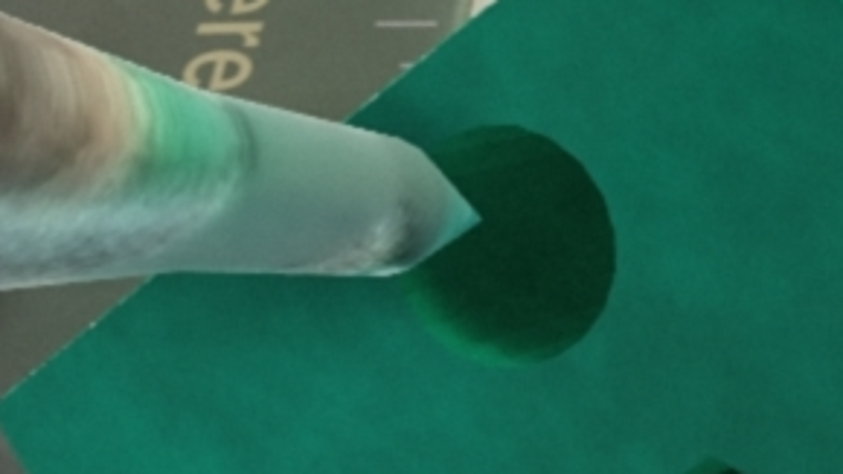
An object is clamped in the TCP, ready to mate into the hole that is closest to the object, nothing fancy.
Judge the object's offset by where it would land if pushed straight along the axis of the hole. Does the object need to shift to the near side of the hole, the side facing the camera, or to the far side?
far
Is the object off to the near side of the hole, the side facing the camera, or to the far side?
near
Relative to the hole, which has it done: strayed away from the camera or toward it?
toward
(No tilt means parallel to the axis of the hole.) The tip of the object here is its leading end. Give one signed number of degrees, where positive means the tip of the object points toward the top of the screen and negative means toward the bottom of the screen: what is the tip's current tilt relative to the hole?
-12.9
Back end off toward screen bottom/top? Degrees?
Toward screen top, 12.9°
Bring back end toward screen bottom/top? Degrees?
Toward screen bottom, 12.9°
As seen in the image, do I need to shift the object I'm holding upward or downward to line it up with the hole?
downward
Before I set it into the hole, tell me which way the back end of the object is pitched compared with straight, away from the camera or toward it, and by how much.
Away from the camera by 8.2°
